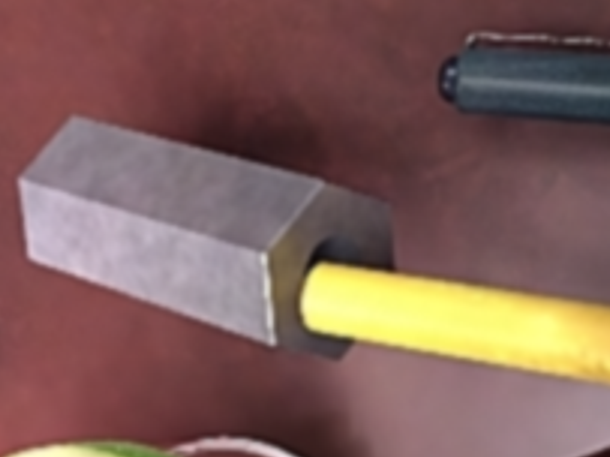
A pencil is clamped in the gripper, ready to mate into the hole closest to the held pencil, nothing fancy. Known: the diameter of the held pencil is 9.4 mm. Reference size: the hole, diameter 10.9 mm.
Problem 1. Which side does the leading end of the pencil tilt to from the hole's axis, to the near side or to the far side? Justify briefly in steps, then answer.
If it were straight, the pencil would be seen about 49° from end-on
It's seen about 61° from end-on
Its rear end leans 61 - 49 = 12° to the far side, so its leading end points to the near side
So: near side
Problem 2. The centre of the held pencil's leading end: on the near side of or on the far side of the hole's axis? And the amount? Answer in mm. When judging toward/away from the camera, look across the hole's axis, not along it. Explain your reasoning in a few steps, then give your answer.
Leading end at (320, 297), hole at (333, 272)
Gap along the axis ≈ 2.9 mm
Pushed straight in, it lands at (304, 291)
Its miss has a component of 21.3 px to the near side
Scale that way ≈ 5.08 px/mm
Offset = 21.3 / 5.08 = 4.2 mm
So: near side, 4.2 mm
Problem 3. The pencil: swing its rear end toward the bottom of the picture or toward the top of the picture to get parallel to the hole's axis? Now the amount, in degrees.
down, 8°
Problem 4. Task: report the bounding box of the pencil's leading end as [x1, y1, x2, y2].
[301, 263, 338, 331]
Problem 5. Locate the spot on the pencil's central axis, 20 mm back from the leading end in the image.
(462, 320)
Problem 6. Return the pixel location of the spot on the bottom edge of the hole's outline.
(320, 310)
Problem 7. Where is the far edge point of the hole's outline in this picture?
(359, 281)
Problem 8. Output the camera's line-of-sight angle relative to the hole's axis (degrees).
49°
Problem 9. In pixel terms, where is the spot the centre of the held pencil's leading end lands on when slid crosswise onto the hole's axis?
(349, 277)
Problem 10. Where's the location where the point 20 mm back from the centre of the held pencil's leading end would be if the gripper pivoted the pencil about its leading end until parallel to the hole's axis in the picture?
(439, 335)
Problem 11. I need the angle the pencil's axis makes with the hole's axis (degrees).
14°
